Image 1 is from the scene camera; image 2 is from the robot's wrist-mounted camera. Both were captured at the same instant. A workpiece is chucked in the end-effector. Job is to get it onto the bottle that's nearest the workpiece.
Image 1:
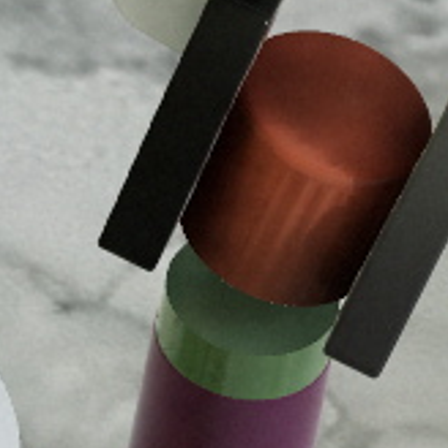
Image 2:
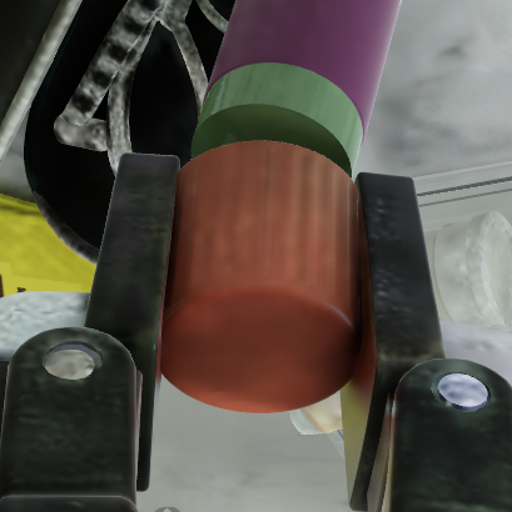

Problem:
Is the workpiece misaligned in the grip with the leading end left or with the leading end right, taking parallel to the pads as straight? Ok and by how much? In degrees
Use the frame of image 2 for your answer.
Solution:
0°

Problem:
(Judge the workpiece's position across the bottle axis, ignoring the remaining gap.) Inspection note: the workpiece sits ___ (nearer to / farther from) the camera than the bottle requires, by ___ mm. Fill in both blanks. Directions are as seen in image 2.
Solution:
Nearer to, 2 mm

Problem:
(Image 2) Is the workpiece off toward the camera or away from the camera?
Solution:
toward the camera

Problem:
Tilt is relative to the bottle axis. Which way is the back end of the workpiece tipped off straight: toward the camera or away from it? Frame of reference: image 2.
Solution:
The back end is tipped toward the camera.

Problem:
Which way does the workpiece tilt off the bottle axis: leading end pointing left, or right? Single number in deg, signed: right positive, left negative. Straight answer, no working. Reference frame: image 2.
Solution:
-10
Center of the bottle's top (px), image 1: (252, 290)
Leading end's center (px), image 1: (275, 228)
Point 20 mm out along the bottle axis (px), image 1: (276, 170)
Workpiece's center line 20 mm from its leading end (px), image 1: (331, 114)
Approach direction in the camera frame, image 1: [-0.13, 0.71, 0.70]
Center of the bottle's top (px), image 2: (270, 165)
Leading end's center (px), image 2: (262, 211)
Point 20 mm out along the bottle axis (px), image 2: (234, 286)
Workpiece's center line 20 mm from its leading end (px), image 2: (256, 343)
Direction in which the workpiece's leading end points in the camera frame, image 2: [0.03, -0.74, 0.67]
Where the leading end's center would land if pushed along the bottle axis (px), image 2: (278, 157)
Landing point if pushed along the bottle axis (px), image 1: (264, 282)

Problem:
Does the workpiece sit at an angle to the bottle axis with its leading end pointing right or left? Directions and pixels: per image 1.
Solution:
Left

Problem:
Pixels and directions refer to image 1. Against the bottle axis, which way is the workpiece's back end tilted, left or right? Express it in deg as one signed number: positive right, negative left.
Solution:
10
